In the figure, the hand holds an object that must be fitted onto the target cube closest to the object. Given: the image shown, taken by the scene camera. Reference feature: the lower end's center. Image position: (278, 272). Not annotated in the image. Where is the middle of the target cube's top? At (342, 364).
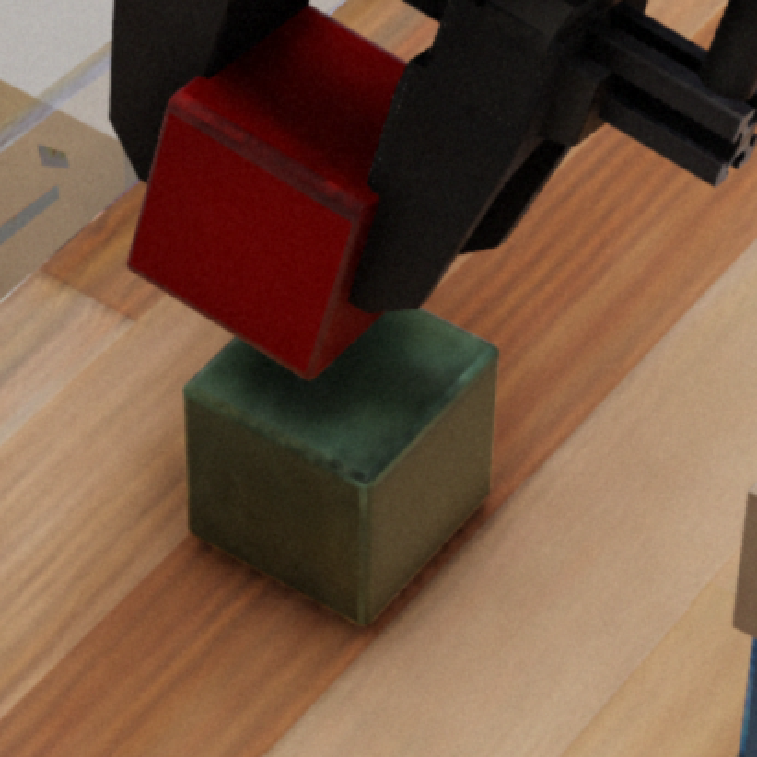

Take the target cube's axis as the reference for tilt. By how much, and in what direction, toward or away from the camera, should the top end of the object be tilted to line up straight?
2° toward the camera
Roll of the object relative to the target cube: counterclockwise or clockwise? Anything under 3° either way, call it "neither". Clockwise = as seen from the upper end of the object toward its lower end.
neither
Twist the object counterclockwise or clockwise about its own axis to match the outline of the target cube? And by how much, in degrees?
2° clockwise
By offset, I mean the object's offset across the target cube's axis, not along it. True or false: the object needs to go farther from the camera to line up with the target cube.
False
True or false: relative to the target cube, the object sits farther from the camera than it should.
True
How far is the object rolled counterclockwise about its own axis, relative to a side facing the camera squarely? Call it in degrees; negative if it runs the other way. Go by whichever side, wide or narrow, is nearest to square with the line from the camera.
-22
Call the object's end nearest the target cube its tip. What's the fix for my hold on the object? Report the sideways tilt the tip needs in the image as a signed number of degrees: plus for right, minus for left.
12°
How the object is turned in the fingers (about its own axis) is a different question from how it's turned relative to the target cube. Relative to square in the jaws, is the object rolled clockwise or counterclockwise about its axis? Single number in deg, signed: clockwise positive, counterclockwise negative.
-1
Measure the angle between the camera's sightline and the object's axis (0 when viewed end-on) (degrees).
49
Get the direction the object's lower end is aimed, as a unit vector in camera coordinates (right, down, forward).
[-0.27, 0.71, 0.66]
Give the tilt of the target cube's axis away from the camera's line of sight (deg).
44
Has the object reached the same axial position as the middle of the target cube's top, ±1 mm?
no
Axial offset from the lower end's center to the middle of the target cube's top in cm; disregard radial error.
1.03 cm
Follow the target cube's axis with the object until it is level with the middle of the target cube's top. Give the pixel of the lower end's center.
(278, 329)
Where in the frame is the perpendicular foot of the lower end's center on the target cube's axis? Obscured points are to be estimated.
(343, 308)
